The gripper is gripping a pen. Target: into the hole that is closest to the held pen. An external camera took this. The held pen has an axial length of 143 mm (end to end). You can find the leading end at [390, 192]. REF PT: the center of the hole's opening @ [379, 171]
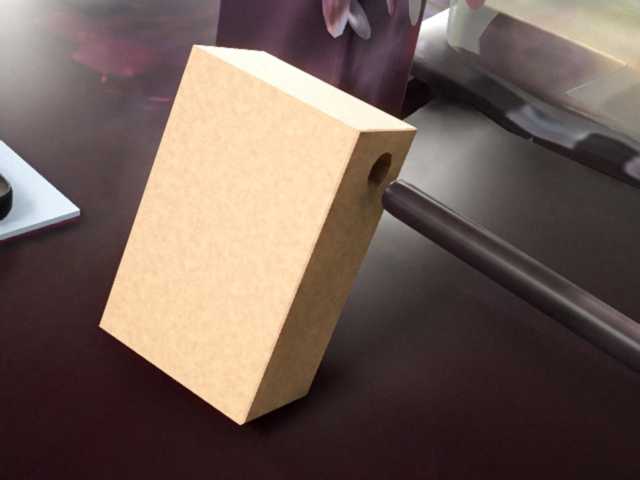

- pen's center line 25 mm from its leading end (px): [476, 246]
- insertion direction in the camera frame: [-0.79, -0.46, 0.40]
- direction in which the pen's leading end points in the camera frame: [-0.72, -0.50, 0.48]
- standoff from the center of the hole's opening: 0.0054 m
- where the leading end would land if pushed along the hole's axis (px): [372, 182]
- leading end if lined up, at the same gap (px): [398, 180]
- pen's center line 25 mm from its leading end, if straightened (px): [482, 242]
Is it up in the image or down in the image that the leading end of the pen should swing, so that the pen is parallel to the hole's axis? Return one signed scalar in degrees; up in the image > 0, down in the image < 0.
-3
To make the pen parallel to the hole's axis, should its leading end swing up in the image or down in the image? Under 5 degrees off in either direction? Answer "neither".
neither
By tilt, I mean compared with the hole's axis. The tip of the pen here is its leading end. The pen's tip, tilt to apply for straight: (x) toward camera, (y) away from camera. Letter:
x
